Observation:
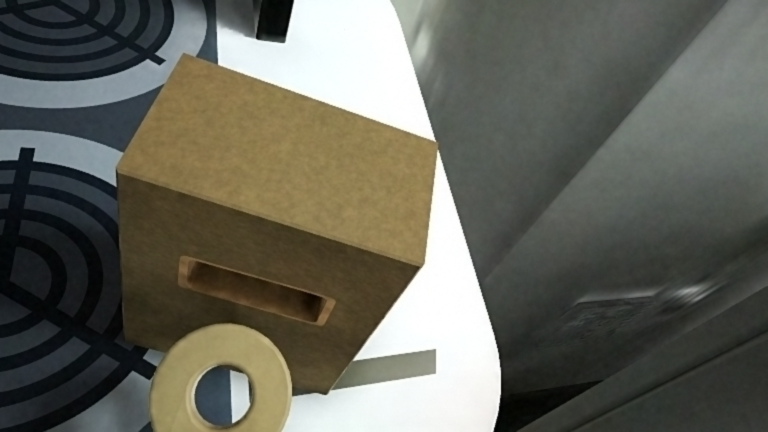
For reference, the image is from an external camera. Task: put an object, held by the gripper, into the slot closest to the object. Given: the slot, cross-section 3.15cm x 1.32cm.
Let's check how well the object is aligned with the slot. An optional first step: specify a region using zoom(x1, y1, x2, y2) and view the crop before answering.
zoom(130, 152, 410, 432)
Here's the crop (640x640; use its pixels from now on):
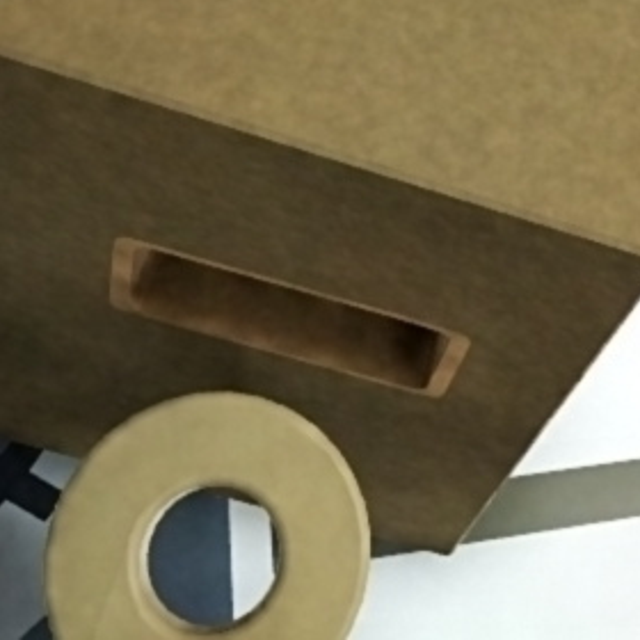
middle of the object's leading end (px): [258, 398]
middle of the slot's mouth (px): [287, 321]
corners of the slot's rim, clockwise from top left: [135, 241], [454, 335], [423, 392], [126, 307]
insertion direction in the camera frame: [0.14, -0.77, 0.62]
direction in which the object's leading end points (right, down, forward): [0.24, -0.93, 0.29]
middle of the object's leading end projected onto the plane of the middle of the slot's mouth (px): [282, 327]
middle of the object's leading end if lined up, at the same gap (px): [264, 393]
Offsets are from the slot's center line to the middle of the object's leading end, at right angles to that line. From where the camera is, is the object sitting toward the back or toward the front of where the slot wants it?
back
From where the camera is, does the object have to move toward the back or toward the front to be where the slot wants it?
front
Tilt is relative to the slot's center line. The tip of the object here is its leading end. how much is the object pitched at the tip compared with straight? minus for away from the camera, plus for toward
+22.4°
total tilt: 22.4 degrees
